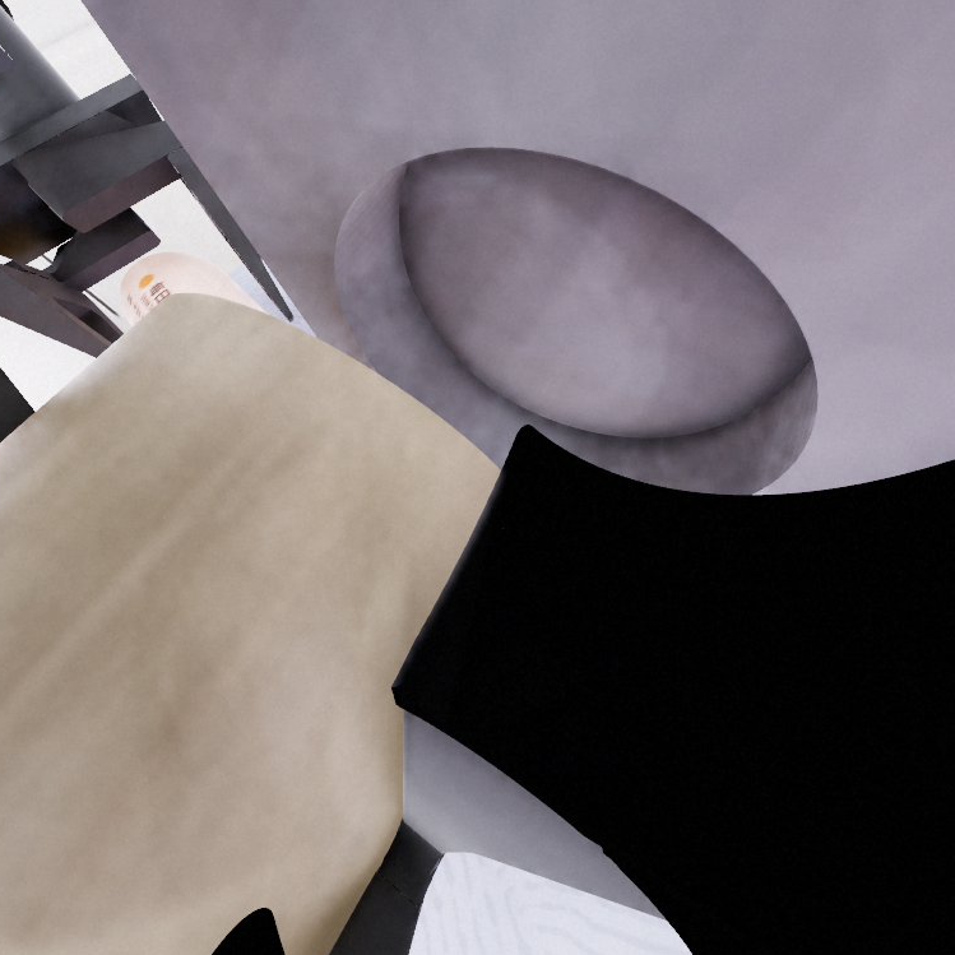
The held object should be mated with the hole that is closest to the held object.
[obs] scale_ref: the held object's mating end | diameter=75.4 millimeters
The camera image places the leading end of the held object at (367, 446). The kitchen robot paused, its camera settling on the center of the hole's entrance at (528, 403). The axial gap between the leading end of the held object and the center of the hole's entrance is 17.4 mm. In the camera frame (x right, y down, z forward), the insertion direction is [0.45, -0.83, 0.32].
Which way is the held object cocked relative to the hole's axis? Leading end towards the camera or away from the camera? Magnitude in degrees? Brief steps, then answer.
If it were straight, the held object would be seen about 77° from end-on
It's seen about 77° from end-on
Its rear end leans 77 - 77 = 0°
Answer: 0°
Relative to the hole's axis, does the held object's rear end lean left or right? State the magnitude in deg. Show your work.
Leading end at (367, 446)
50 mm back along its center line: (196, 698)
If it were straight, that would be at (199, 698)
The difference has a component of 2.5 px left
At about 6.45 px/mm, that's 2.5 / 6.45 = 0.4 mm
Its rear end leans asin(0.4 / 50) = 0° that way
Answer: 0°
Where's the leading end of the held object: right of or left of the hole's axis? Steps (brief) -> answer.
Leading end at (367, 446), hole at (528, 403)
Gap along the axis ≈ 17.4 mm
Pushed straight in, it lands at (411, 381)
Its miss has a component of 110.6 px left
Scale that way ≈ 5.06 px/mm
Offset = 110.6 / 5.06 = 21.9 mm
Answer: left
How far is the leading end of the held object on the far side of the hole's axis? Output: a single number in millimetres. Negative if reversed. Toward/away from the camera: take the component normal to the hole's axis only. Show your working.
Leading end at (367, 446), hole at (528, 403)
Gap along the axis ≈ 17.4 mm
Pushed straight in, it lands at (411, 381)
Its miss has a component of 43.9 px away from the camera
Scale that way ≈ 2.35 px/mm
Offset = 43.9 / 2.35 = 18.7 mm
Answer: 18.7
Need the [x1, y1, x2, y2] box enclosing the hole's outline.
[334, 150, 817, 512]
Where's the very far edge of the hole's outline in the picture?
(471, 455)
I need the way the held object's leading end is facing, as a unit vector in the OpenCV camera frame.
[0.46, -0.83, 0.32]
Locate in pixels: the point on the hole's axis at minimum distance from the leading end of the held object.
(485, 485)
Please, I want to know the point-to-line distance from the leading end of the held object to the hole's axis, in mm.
28.7 mm
